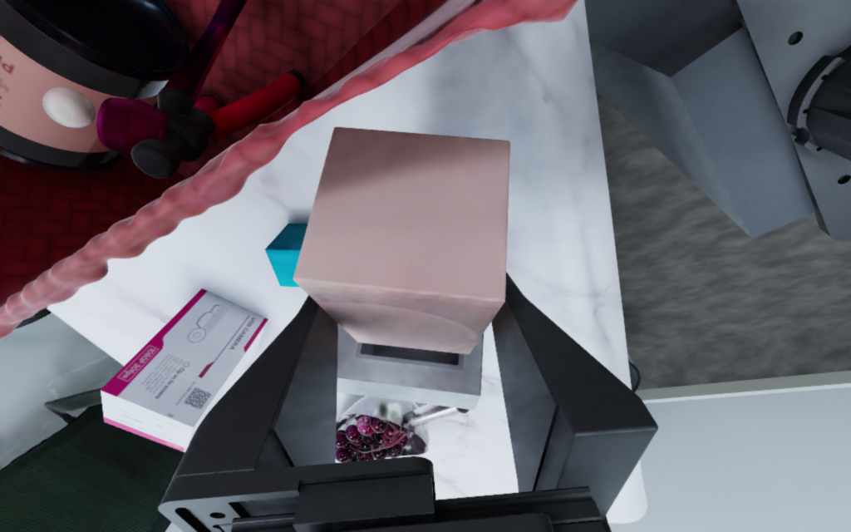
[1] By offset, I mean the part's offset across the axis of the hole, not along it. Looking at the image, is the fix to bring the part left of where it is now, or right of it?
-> The fix is to bring it left.
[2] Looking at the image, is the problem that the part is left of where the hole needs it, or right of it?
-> It's right of it.
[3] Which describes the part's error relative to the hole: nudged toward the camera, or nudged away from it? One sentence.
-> It's nudged toward the camera.
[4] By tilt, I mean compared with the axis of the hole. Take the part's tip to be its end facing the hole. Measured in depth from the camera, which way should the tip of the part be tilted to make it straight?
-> Toward the camera
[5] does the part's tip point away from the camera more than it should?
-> yes
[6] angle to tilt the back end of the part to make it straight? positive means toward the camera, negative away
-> -9°
